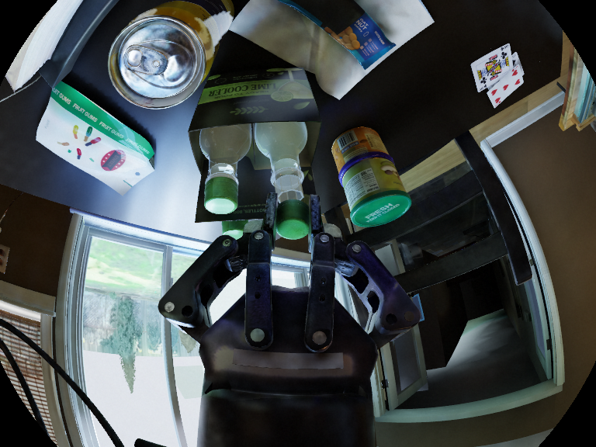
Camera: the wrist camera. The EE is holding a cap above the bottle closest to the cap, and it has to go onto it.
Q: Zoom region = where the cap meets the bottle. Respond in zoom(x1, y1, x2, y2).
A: zoom(240, 190, 340, 290)
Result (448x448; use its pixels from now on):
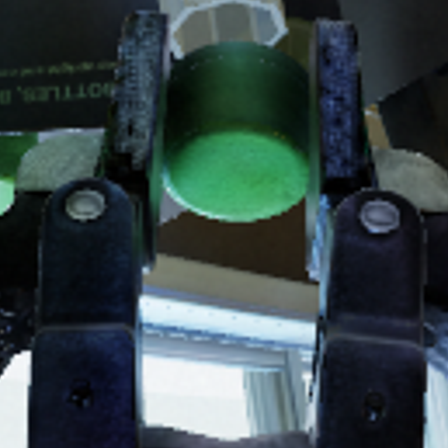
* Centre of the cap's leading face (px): (238, 96)
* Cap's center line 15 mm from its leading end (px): (235, 164)
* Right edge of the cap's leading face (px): (315, 92)
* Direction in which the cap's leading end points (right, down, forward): [0.01, -0.75, 0.66]
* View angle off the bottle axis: 57 degrees
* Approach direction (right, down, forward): [-0.14, -0.89, 0.44]
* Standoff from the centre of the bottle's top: 8 mm
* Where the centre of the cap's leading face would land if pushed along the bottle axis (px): (232, 58)

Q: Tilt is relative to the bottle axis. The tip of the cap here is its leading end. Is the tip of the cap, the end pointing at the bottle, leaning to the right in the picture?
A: Yes

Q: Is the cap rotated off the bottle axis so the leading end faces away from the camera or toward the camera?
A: Away

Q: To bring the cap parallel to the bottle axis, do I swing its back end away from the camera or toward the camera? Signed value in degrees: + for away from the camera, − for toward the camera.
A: 15

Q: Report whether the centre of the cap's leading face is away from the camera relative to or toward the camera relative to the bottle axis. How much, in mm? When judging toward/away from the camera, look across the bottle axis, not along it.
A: Away, 8 mm
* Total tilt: 17 degrees
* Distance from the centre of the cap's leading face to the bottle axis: 8 mm
